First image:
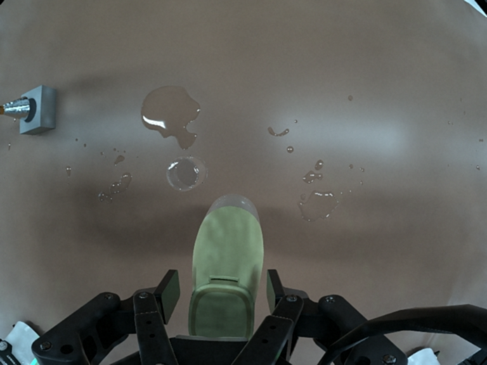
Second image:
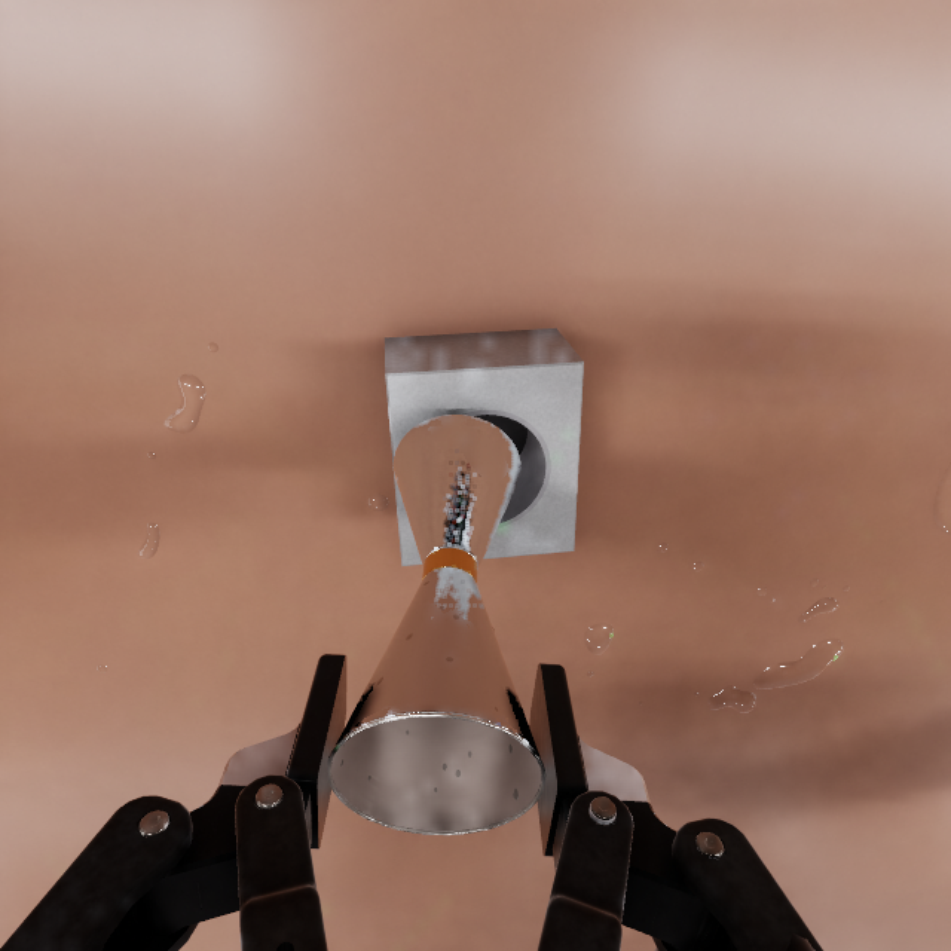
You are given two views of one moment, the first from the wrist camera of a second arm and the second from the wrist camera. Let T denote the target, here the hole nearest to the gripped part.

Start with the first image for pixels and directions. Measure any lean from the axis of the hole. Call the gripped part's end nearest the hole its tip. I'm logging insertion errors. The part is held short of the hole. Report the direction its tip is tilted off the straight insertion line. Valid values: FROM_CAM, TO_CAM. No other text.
TO_CAM
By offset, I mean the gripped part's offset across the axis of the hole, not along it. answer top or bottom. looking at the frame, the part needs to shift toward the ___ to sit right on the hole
bottom
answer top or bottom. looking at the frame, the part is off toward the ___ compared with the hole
top
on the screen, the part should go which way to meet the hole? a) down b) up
a
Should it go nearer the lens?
Yes
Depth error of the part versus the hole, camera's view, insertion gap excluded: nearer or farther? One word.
farther
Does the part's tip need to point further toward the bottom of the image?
Yes
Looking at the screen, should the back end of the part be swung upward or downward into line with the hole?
upward
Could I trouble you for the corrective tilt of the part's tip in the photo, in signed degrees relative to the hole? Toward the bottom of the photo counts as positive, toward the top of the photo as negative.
+11°
